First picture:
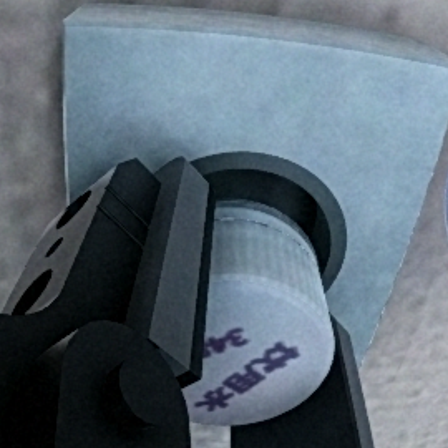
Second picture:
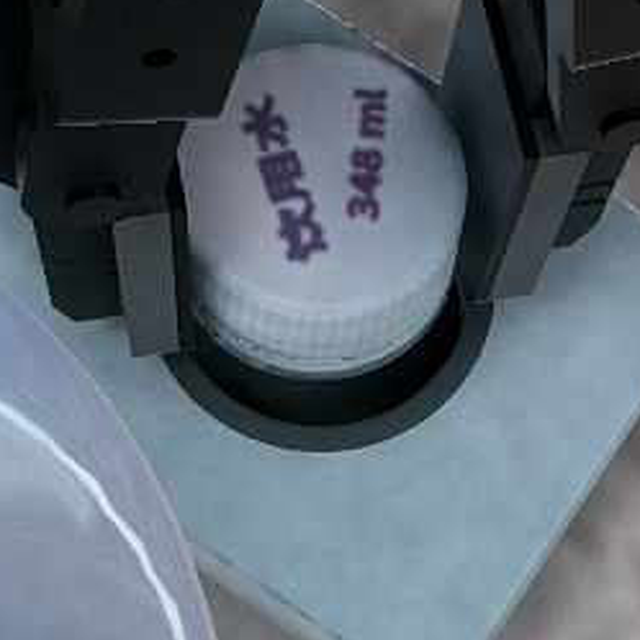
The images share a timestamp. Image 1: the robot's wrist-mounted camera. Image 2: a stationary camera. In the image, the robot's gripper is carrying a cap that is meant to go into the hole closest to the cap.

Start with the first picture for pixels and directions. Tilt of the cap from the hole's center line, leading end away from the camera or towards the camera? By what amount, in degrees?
away, 2°
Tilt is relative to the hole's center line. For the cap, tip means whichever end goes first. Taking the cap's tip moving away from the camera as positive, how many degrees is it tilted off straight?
2°
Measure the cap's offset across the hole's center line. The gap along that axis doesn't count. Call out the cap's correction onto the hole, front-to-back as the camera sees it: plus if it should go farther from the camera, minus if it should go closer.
-2 mm
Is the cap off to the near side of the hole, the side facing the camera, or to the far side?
far
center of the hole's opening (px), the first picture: (236, 256)
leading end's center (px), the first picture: (225, 281)
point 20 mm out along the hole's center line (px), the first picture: (249, 341)
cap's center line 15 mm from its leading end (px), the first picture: (228, 344)
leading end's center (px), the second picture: (314, 245)
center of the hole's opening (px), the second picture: (320, 281)
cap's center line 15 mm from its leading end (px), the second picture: (324, 192)
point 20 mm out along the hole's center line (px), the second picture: (324, 218)
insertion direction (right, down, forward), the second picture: [-0.09, 0.32, 0.94]
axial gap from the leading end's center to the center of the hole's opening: 4 mm
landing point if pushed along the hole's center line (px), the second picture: (314, 256)
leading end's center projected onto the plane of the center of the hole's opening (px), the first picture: (223, 266)
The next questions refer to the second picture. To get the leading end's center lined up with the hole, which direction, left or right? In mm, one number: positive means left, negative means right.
-1
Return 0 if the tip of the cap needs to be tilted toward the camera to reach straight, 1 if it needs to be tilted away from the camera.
1
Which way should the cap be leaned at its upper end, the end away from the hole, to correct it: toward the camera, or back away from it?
Toward the camera
